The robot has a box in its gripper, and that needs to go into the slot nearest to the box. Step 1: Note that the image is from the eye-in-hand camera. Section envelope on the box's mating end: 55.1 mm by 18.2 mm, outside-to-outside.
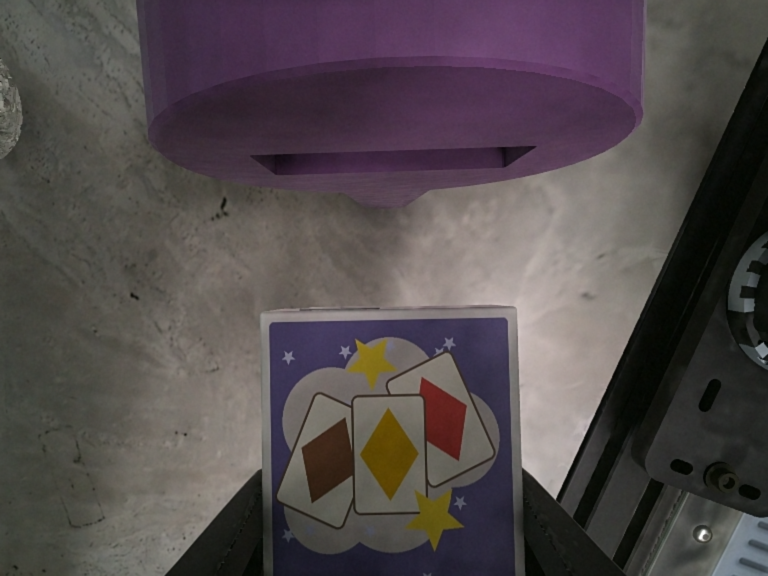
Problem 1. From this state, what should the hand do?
Swing the box's rear end 7° farther from the camera, pivoting on its leading end. Move the box 2.0 mm right. Then slide it straight in.
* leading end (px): (387,306)
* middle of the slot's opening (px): (391,162)
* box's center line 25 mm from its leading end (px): (390,413)

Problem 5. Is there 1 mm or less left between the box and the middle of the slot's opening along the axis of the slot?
no
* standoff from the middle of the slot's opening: 33.0 mm
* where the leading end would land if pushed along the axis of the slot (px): (383,162)
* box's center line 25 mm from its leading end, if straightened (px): (391,408)
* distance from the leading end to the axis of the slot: 2.0 mm
